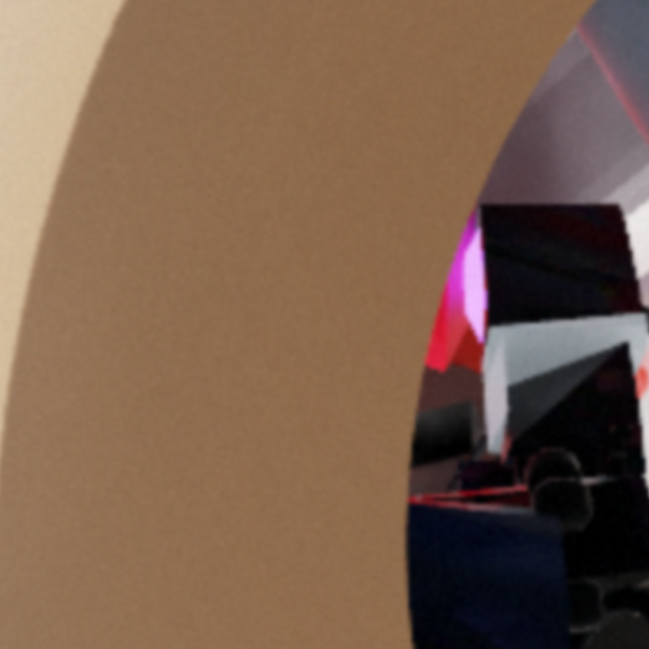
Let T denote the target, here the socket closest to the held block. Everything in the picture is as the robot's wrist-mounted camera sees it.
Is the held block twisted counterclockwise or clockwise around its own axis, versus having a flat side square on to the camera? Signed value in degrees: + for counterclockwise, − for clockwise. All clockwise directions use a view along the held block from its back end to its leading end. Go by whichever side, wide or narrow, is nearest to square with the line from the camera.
-28
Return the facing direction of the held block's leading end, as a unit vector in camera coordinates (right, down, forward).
[0.03, 0.57, 0.82]
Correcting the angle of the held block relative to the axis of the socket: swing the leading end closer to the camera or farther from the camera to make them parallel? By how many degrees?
0°
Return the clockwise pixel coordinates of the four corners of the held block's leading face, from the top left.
(373, 285), (470, 322), (444, 374), (346, 334)
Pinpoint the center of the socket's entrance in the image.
(436, 434)
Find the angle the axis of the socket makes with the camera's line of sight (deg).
22
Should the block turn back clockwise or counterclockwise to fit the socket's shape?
counterclockwise
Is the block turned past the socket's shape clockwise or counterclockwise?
clockwise
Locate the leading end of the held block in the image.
(408, 328)
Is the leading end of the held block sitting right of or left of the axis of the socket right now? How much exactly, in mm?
4.8 mm left
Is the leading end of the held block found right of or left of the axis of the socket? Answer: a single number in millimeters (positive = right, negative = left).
-4.8
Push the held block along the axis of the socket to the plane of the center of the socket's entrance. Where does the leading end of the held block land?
(420, 435)
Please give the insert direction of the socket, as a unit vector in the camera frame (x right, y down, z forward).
[0.05, 0.58, 0.82]
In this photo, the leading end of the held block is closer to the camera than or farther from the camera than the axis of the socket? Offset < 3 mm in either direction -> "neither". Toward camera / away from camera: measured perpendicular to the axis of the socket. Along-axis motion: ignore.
neither
